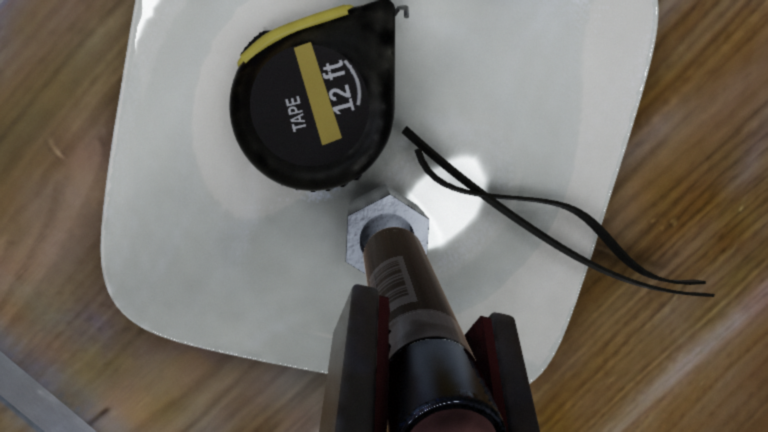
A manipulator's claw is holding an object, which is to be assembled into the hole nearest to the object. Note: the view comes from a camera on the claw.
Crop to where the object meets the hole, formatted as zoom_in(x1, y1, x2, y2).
zoom_in(260, 130, 500, 370)
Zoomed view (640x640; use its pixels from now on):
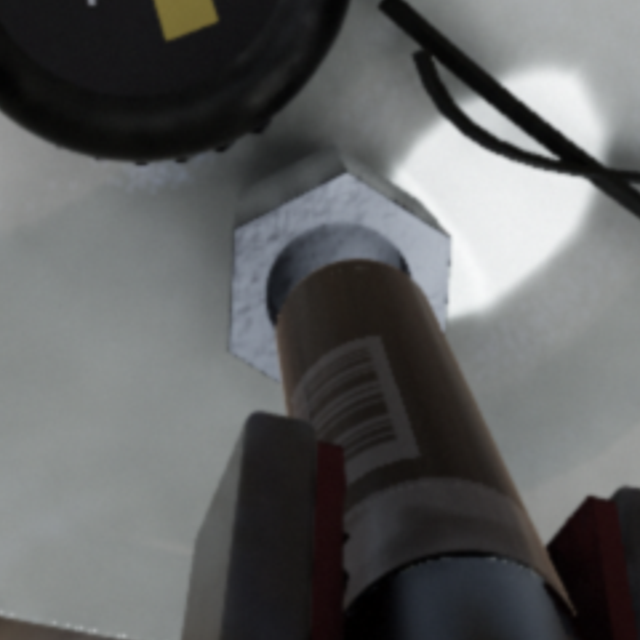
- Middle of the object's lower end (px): (354, 329)
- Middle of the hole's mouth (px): (340, 295)
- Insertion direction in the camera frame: [-0.05, -0.16, 0.99]
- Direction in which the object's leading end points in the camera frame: [-0.10, -0.33, 0.94]
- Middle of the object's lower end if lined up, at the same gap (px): (358, 361)

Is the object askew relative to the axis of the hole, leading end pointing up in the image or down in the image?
Up

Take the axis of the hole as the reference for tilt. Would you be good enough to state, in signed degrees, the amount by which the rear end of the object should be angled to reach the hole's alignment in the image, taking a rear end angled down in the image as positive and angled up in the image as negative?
-10.0°

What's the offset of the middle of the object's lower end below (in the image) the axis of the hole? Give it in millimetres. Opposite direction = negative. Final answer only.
-3.8

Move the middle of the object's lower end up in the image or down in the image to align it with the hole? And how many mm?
Down, 3.8 mm

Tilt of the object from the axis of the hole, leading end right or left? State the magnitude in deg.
Left, 3.0°

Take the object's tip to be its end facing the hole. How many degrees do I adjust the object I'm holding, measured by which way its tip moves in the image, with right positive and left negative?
3.0°
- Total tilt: 10.5°
